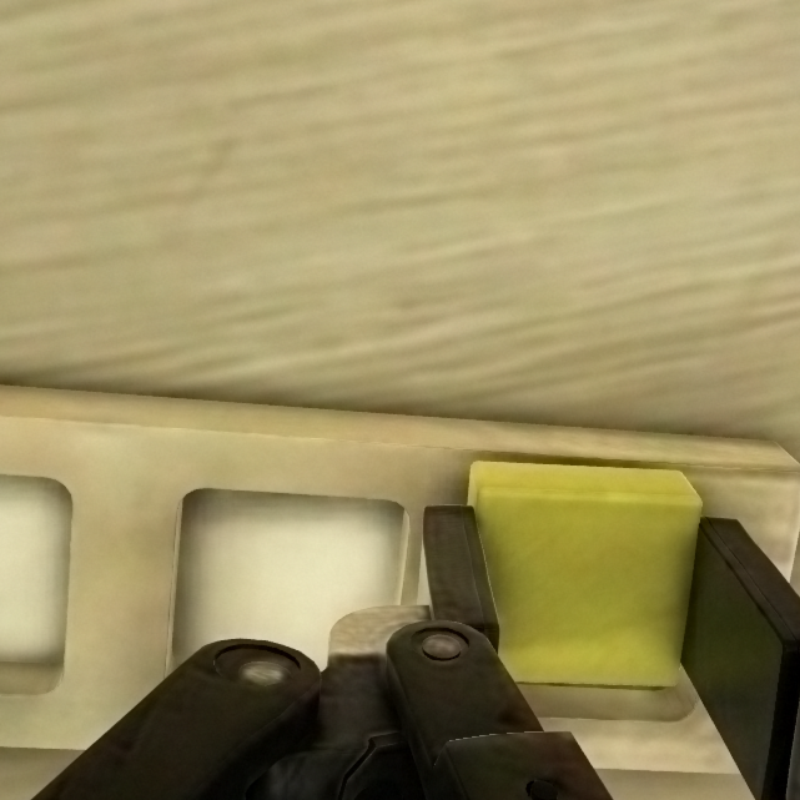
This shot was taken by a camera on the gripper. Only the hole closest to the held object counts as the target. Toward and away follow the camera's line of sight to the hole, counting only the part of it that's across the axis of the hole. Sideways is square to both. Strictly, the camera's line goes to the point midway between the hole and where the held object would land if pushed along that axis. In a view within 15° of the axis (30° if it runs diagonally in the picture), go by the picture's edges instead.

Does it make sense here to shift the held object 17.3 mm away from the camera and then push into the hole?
No. Turn the held object 2.1° clockwise, as seen from its rear end. Then make that move, and push it straight in.

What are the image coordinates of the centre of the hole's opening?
(605, 618)

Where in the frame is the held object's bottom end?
(567, 555)

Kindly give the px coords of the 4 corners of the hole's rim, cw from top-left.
(510, 506), (730, 520), (693, 724), (481, 715)

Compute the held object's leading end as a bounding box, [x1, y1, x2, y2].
[453, 458, 682, 648]

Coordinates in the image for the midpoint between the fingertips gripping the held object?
(572, 570)

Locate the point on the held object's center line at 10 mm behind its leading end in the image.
(580, 588)

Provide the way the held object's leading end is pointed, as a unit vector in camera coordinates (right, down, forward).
[-0.06, -0.21, 0.97]

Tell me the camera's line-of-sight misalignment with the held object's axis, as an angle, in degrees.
28.7°

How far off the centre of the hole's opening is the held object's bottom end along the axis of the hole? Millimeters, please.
7.8 mm

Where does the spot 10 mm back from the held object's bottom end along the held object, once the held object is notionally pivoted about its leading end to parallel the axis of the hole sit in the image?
(582, 588)

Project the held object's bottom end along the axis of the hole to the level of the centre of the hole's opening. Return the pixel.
(556, 532)
